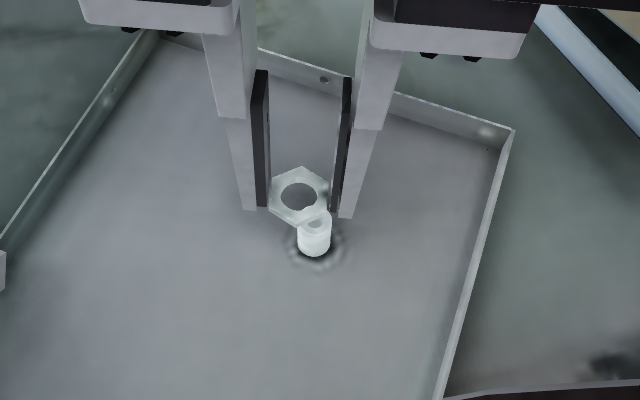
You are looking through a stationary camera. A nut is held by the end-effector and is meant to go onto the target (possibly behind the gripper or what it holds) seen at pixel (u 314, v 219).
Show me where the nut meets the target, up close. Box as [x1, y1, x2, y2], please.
[250, 140, 370, 260]
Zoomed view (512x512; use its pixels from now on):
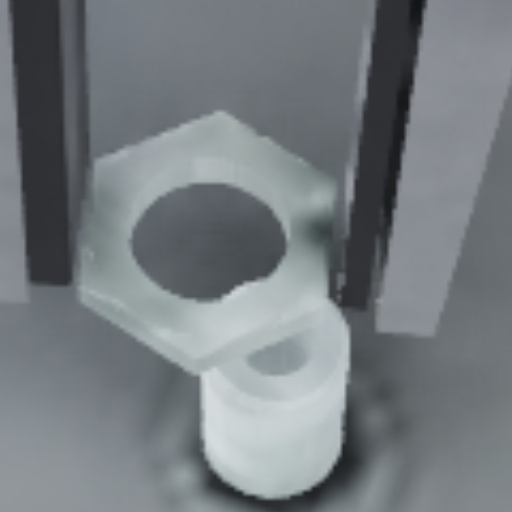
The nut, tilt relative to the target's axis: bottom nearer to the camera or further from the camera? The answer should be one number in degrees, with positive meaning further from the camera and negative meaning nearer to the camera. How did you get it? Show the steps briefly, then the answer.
If it were straight, the nut would be seen about 27° from end-on
It's seen about 27° from end-on
Its back end leans 27 - 27 = 0°
=> 0
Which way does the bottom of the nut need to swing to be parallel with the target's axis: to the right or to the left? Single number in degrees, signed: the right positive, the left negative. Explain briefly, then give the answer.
Bottom at (208, 252)
10 mm back along its center line: (208, 184)
If it were straight, that would be at (207, 184)
The difference has a component of 1.1 px to the right
At about 14.83 px/mm, that's 1.1 / 14.83 = 0.1 mm
Its back end leans asin(0.1 / 10) = 1° that way, so its bottom points to the left
=> 1
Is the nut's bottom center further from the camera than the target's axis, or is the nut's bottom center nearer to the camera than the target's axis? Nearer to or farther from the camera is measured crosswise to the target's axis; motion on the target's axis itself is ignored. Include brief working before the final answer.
Bottom at (208, 252), target at (276, 340)
Gap along the axis ≈ 9.4 mm
Pushed straight on, it lands at (209, 310)
Its miss has a component of 28.8 px further from the camera
Scale that way ≈ 12.16 px/mm
Offset = 28.8 / 12.16 = 2.4 mm
=> Further
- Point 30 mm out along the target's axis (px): (284, 137)
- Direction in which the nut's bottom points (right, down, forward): [-0.03, 0.46, 0.89]
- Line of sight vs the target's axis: 25 degrees
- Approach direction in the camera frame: [-0.02, 0.46, 0.89]
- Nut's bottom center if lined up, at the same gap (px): (278, 283)
